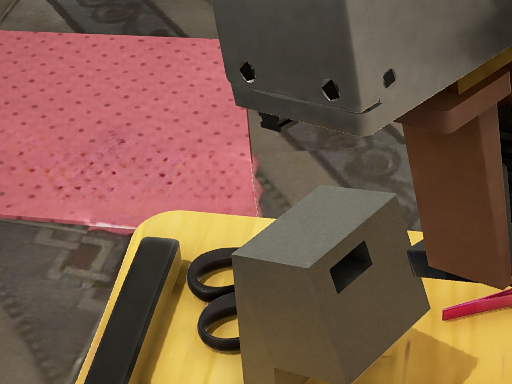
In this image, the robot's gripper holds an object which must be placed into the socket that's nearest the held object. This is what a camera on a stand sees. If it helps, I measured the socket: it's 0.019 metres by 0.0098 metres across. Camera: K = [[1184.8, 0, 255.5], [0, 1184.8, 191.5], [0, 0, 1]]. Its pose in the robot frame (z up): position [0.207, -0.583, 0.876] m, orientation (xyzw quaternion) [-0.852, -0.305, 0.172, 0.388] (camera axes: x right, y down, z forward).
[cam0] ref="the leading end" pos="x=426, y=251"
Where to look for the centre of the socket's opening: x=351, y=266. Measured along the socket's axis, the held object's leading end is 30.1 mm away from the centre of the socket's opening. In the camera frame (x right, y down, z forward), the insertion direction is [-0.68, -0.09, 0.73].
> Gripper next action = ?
Swing the object's rear end 3° toward the bottom of the picture and 4° further from the camera, pivoting on its leading end. Turn it 7° anticlockwise, as seen from its rear end. Shift the object 9 mm toward the bottom of the picture. Then guide it straight in.
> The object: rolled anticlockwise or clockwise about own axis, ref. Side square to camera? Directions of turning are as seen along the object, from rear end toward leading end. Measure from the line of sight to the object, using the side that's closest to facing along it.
anticlockwise
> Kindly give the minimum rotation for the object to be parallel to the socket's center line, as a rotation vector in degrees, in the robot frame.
[0, 4, 1]
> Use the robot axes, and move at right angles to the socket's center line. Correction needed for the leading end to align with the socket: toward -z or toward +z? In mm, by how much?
7 mm -z
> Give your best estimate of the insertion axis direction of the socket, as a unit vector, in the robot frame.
[-0.93, 0.00, -0.36]
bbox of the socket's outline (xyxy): [329, 239, 372, 294]
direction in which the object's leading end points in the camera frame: [-0.64, -0.03, 0.76]
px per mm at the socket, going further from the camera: 2.0
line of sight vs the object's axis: 48°
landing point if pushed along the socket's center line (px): x=355, y=240
